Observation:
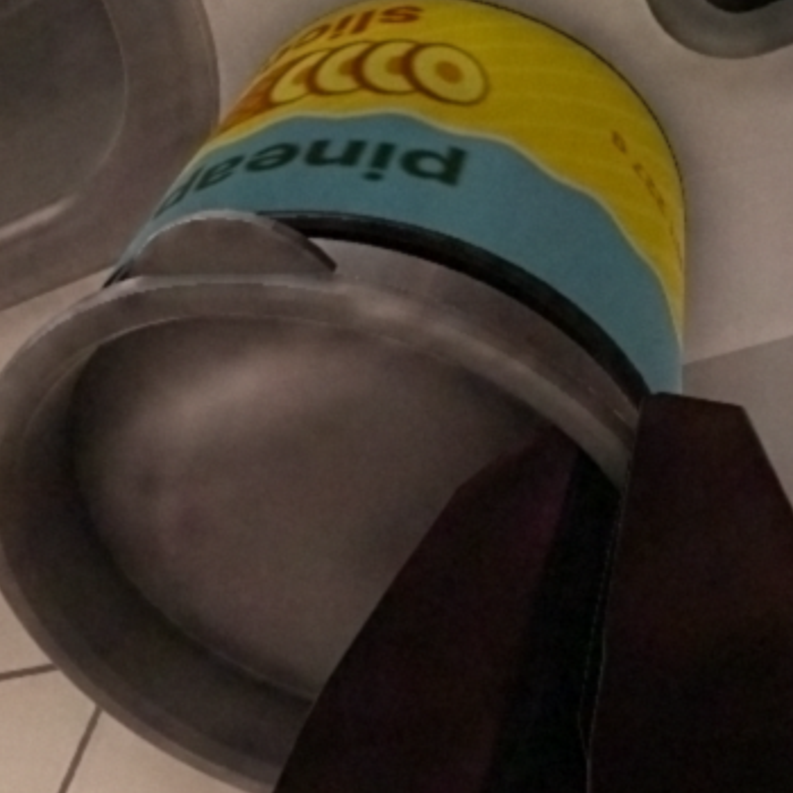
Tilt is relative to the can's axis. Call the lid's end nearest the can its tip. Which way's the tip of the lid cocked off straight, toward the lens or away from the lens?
Away

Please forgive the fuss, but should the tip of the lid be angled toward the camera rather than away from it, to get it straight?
Yes

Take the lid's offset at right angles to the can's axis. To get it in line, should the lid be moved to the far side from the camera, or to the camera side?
To the far side from the camera, 4.5 mm.
